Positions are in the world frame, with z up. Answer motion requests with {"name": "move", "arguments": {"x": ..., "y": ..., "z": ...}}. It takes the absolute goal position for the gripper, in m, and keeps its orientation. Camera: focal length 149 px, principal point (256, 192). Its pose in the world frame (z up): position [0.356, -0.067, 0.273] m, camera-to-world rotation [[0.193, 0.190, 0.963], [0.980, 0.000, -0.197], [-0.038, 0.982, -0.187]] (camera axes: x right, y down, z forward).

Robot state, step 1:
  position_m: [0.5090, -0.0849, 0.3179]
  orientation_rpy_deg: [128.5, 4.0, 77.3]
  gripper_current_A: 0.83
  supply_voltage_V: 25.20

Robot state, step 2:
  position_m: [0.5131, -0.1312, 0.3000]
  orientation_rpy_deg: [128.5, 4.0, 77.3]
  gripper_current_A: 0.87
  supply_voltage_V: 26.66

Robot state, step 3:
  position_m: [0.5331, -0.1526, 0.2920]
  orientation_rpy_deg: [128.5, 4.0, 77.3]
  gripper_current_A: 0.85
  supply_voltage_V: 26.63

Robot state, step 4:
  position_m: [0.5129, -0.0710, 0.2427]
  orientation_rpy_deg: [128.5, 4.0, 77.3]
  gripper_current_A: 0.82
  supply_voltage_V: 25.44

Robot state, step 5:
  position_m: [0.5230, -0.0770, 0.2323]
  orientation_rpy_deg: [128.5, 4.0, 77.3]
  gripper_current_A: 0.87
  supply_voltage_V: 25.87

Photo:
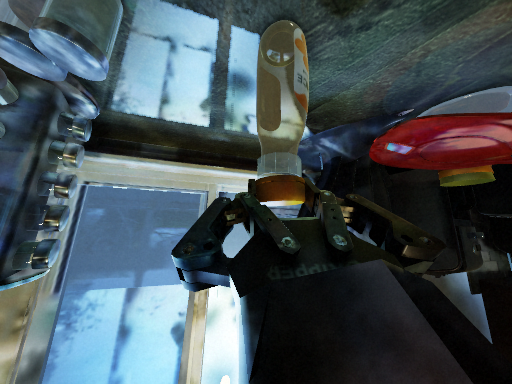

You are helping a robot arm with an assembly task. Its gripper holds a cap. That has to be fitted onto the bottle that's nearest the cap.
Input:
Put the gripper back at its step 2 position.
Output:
{"name": "move", "arguments": {"x": 0.5131, "y": -0.1312, "z": 0.3000}}
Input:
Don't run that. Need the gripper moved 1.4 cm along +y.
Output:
{"name": "move", "arguments": {"x": 0.5230, "y": -0.0630, "z": 0.2323}}
